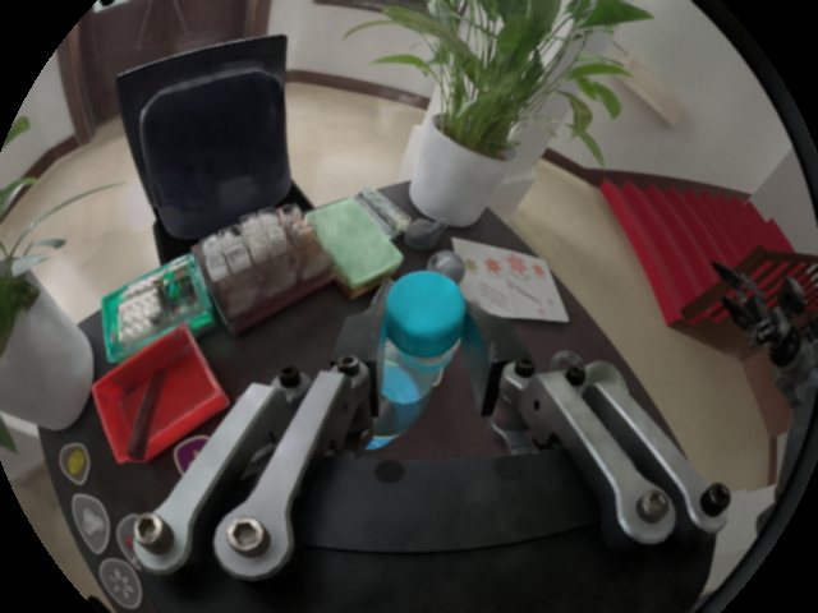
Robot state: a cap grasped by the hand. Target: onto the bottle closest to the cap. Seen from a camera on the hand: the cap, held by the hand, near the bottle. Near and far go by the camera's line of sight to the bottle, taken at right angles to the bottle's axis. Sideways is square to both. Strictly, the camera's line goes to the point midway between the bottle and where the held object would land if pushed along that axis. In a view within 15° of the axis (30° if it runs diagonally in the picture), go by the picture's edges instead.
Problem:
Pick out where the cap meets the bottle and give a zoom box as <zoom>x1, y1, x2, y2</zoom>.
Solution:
<zoom>290, 230, 470, 410</zoom>
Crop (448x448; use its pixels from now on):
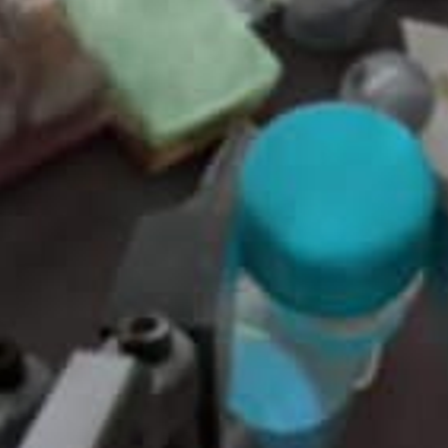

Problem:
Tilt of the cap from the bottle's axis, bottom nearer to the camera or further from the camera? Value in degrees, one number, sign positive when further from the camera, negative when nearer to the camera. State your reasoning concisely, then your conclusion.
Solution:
Bottom at [332, 231]
10 mm back along its center line: [336, 201]
If it were straight, that would be at [352, 202]
The difference has a component of 7.4 px nearer to the camera
At about 5.14 px/mm, that's 7.4 / 5.14 = 1.4 mm
Its back end leans asin(1.4 / 10) = 8° that way, so its bottom points further from the camera
Answer: 8

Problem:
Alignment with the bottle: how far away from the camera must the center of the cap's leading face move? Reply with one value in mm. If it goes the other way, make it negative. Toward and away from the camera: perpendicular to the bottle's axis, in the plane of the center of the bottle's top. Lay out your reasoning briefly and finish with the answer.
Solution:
Bottom at [332, 231], bottle at [365, 248]
Gap along the axis ≈ 8.3 mm
Pushed straight on, it lands at [317, 253]
Its miss has a component of 33.2 px nearer to the camera
Scale that way ≈ 4.65 px/mm
Offset = 33.2 / 4.65 = 7.1 mm
Answer: 7.1

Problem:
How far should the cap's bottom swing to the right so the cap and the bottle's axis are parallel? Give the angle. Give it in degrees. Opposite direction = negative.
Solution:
-12
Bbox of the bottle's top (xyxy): [302, 191, 425, 309]
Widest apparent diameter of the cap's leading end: 191 px
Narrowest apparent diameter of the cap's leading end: 167 px
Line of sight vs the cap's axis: 29°
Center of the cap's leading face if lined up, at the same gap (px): [382, 226]
